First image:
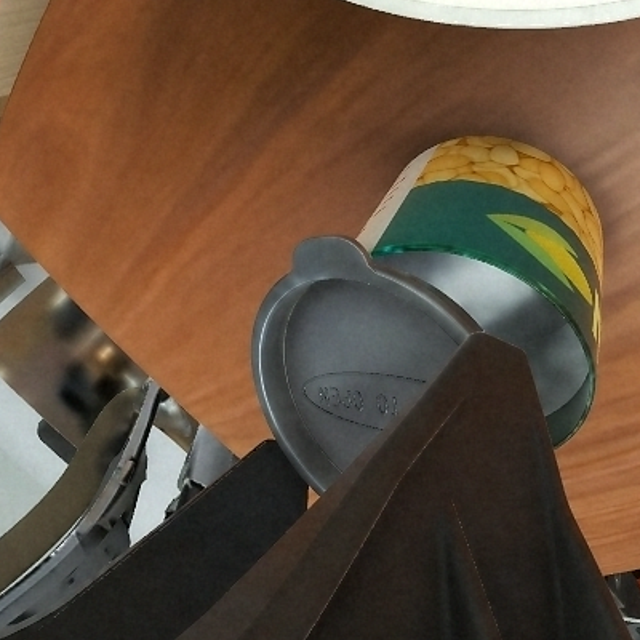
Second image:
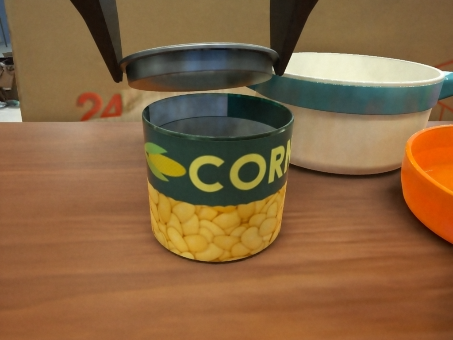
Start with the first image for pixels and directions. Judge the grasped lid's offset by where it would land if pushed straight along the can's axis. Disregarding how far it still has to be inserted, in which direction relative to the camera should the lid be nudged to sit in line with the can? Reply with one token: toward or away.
toward
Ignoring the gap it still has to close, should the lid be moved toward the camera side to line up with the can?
Yes
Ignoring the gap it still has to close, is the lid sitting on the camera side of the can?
No
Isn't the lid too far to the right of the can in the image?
No
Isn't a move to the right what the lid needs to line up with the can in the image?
Yes
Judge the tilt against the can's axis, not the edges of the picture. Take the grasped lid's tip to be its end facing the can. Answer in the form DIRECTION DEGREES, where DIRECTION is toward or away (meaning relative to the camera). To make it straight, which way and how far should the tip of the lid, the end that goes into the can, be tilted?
toward 8
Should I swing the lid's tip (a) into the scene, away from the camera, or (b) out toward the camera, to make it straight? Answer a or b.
b
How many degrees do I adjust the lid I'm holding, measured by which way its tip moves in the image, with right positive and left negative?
-18°
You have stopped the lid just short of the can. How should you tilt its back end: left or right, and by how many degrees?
Right, 18°
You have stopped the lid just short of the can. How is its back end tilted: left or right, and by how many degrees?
Left, 18°
